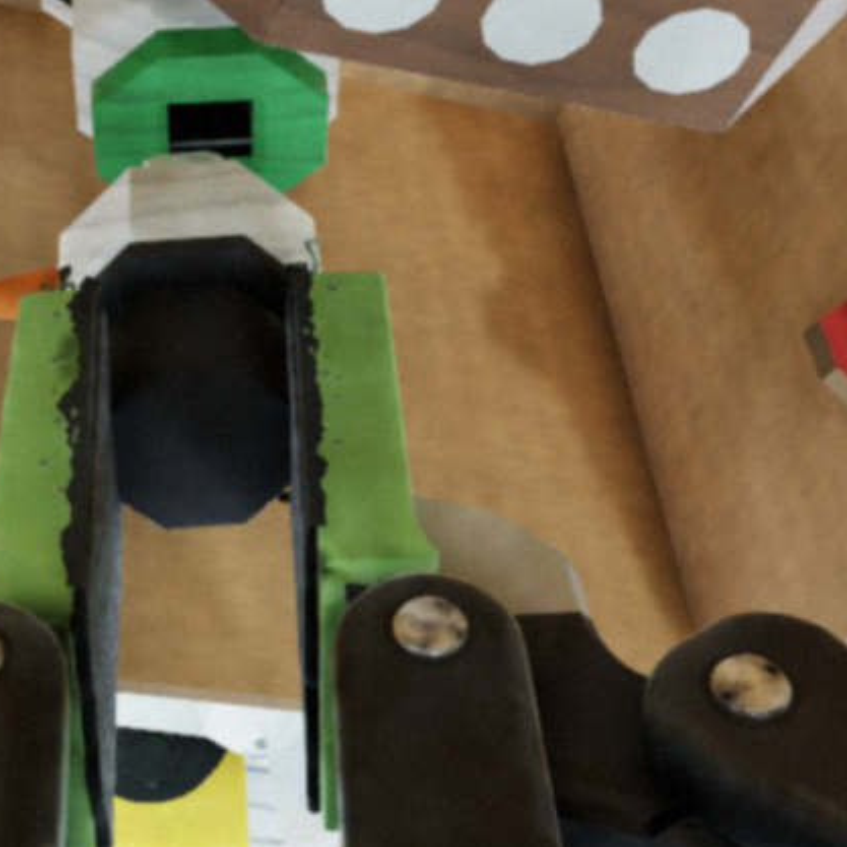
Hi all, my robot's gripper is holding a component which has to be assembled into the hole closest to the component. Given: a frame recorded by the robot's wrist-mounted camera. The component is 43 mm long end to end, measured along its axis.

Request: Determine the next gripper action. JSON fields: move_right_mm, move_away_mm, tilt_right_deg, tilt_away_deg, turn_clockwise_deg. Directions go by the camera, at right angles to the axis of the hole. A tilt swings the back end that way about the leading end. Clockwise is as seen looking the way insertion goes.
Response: {"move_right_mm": 3.1, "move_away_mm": 0.7, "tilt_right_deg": 0, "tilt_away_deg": 16, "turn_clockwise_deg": 1}
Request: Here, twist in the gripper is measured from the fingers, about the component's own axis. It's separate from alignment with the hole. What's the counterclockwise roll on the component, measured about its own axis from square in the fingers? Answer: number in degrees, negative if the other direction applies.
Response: +1
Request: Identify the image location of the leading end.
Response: [184, 174]
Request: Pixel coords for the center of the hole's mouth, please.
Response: [211, 139]
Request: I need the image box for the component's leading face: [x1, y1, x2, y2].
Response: [149, 144, 217, 203]
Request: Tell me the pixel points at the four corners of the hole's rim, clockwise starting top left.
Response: [161, 107], [259, 103], [259, 169], [164, 173]
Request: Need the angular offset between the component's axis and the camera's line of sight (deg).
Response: 32
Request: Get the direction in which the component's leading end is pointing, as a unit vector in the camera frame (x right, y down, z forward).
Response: [-0.07, -0.44, 0.90]
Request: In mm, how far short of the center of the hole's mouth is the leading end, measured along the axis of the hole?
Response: 5.4 mm
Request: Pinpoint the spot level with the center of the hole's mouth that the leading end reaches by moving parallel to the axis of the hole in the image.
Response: [181, 136]
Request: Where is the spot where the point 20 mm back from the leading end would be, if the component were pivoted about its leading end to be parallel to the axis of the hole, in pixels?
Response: [192, 329]
